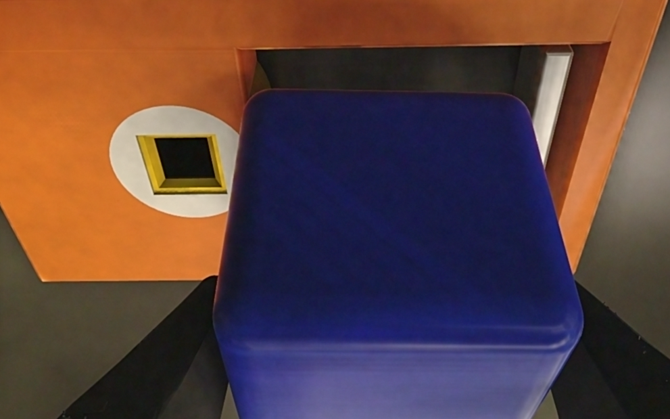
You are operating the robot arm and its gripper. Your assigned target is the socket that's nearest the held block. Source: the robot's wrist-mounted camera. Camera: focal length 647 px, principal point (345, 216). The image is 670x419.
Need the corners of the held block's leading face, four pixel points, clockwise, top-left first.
(250, 81), (524, 85), (477, 243), (269, 240)
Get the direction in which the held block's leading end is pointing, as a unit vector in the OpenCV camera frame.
[0.00, -0.78, 0.63]
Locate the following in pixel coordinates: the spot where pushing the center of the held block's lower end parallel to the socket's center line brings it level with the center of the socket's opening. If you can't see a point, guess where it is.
(378, 154)
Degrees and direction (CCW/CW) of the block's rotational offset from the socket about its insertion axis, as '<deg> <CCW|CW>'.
2.5 CW
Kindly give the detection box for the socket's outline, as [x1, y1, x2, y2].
[236, 43, 608, 252]
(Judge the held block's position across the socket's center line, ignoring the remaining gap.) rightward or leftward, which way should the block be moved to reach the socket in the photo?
rightward
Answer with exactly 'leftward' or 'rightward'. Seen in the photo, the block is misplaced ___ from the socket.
leftward
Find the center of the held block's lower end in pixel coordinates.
(379, 173)
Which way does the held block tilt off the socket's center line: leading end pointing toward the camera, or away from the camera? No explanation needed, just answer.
Toward
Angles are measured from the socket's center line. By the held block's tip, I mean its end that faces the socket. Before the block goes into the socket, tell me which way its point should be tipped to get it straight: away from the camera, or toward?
Away
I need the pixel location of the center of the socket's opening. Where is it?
(413, 163)
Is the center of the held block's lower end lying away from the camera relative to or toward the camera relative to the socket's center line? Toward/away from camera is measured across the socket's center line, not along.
Toward
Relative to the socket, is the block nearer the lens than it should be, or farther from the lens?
Nearer
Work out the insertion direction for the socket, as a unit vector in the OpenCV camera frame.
[0.01, -0.70, 0.72]
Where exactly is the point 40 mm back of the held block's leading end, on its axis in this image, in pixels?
(390, 406)
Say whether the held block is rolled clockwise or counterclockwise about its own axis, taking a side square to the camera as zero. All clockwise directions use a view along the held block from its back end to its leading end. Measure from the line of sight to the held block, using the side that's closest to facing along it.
Clockwise
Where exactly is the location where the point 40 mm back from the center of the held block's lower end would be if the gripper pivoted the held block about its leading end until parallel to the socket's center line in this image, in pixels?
(389, 388)
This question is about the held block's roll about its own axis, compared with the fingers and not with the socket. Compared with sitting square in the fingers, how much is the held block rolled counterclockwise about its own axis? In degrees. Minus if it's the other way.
-3.0
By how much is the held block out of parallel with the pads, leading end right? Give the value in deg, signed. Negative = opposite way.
-0.7
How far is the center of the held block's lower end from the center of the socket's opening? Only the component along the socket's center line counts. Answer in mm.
5.0 mm
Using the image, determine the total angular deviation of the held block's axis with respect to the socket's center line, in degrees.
6.8 deg
